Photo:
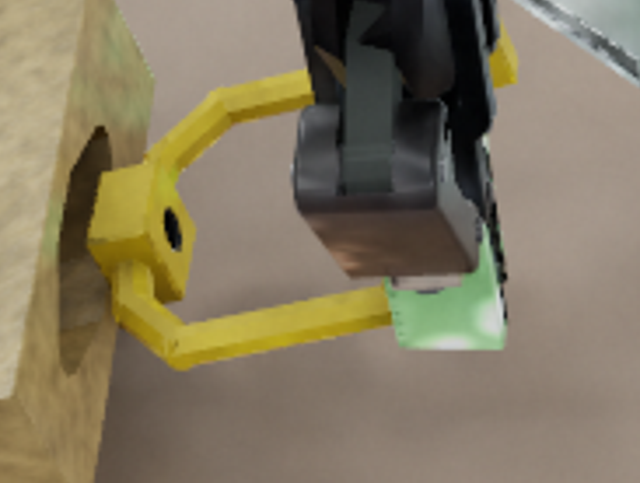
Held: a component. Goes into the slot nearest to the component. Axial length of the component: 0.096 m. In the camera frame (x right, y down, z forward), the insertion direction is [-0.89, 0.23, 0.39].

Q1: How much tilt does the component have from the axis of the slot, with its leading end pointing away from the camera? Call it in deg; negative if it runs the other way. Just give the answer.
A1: 2

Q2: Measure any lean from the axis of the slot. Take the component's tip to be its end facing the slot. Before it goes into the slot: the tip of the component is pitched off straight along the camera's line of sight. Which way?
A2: Away from the lens

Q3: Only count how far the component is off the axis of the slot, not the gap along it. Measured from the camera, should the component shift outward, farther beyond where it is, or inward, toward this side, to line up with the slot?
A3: Inward

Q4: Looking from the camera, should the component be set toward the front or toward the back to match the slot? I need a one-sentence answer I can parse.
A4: It should be set toward the front.
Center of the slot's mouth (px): [86, 246]
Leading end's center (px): [111, 243]
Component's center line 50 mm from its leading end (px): [306, 200]
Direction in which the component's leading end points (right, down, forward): [-0.88, 0.21, 0.42]
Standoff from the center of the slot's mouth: 1.0 mm
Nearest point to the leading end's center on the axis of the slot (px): [89, 245]
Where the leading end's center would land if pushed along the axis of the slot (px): [107, 244]
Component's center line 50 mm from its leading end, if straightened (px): [307, 195]
